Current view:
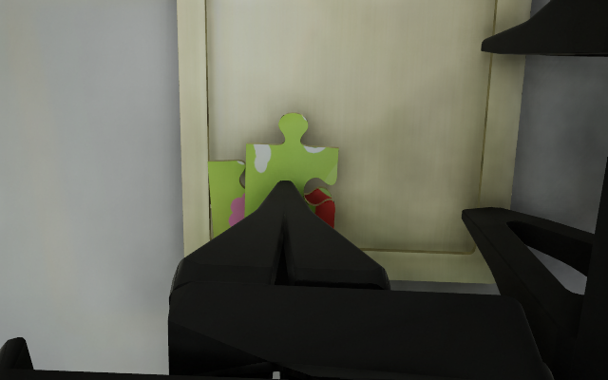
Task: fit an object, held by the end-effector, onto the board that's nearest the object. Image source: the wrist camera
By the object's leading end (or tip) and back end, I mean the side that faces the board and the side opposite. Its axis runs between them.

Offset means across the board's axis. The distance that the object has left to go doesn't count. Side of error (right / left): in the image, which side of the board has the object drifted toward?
Left
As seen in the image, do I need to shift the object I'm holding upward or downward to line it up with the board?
upward
